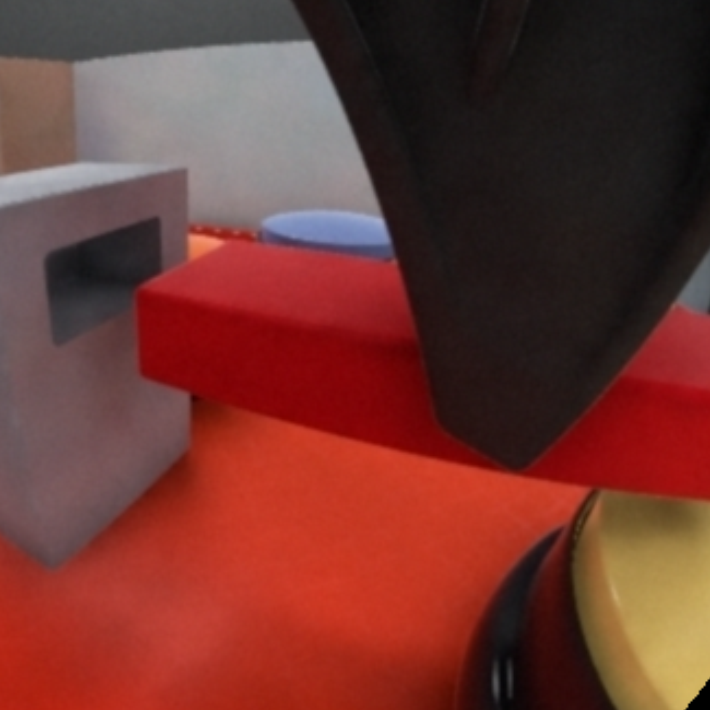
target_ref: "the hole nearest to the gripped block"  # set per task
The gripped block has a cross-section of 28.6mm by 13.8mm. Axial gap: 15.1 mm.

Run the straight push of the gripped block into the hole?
Not yet. Shift the gripped block 1.5 mm up in the image. Then guide it straight in.
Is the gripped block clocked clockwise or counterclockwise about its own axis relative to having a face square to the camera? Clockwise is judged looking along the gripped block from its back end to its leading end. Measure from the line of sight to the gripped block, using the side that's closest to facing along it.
counterclockwise
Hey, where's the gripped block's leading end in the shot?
[187, 300]
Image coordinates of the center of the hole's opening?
[112, 275]
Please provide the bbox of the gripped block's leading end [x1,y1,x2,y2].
[129, 237, 228, 380]
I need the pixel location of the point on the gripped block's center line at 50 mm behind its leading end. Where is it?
[524, 366]
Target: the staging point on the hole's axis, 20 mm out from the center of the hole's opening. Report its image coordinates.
[215, 296]
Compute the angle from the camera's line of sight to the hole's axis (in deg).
51.7°
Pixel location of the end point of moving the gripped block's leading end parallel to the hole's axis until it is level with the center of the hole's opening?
[112, 284]
